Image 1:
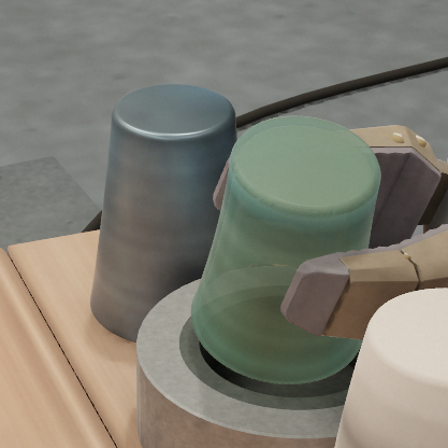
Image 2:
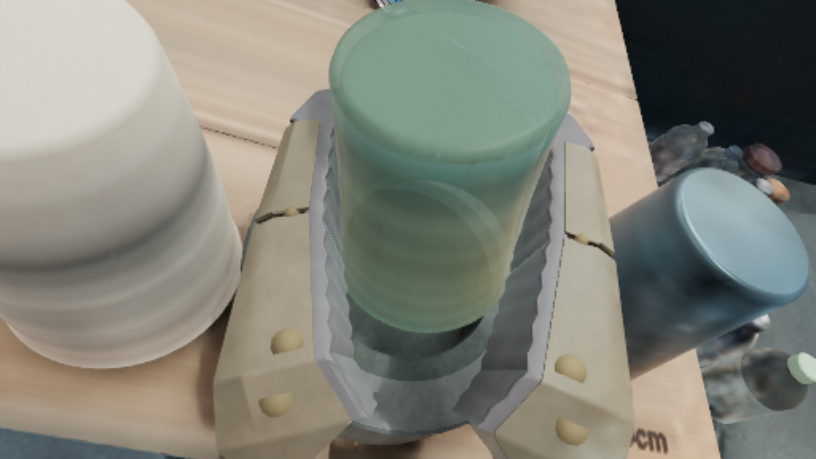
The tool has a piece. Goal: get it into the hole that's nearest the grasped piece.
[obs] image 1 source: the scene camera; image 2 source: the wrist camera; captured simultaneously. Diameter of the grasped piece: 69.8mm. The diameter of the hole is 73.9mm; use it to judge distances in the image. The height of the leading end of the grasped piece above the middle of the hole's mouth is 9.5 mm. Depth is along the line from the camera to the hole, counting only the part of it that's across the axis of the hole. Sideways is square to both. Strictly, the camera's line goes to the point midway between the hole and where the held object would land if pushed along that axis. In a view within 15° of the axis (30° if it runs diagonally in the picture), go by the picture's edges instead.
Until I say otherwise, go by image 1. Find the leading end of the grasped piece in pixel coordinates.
(277, 320)

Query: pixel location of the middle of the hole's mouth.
(290, 344)

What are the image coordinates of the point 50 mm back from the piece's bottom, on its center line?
(293, 229)

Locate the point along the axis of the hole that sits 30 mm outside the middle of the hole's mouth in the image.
(293, 280)

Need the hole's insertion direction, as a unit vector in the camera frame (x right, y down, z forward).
[0.02, 0.87, 0.48]

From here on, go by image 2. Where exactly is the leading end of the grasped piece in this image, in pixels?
(424, 247)

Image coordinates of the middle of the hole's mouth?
(406, 264)

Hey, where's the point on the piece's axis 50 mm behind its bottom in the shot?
(436, 162)

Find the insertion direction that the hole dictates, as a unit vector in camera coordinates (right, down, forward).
[-0.27, 0.49, 0.83]

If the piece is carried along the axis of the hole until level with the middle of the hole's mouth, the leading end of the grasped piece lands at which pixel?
(417, 257)

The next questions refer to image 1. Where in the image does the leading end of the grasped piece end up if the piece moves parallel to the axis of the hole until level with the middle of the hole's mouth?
(276, 340)

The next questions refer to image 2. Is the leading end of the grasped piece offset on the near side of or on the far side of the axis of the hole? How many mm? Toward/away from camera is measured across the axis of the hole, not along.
far side, 5.8 mm

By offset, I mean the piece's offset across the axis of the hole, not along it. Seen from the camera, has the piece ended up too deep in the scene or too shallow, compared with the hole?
Too deep
